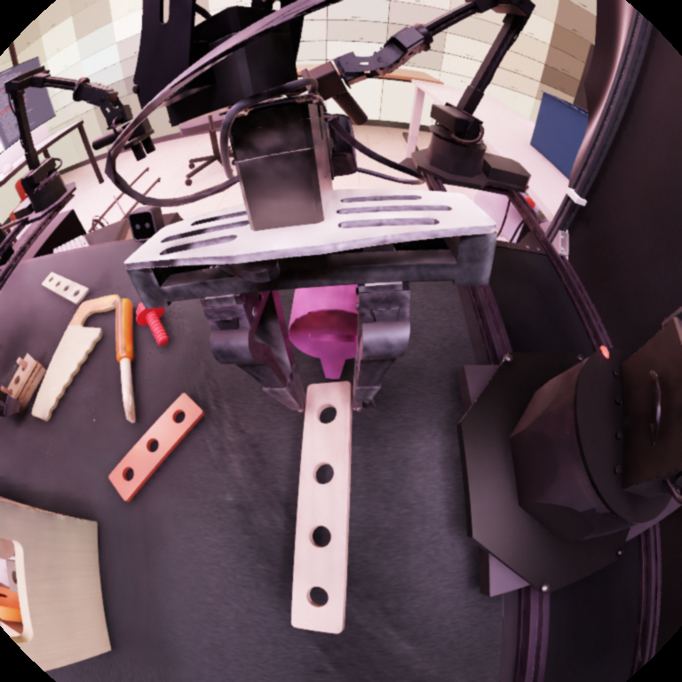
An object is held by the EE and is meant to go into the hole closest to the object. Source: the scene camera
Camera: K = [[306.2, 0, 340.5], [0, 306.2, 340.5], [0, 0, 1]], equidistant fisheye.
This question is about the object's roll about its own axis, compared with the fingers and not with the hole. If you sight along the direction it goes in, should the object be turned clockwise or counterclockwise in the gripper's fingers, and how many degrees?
Clockwise, 11 degrees

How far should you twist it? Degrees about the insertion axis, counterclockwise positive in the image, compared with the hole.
-18
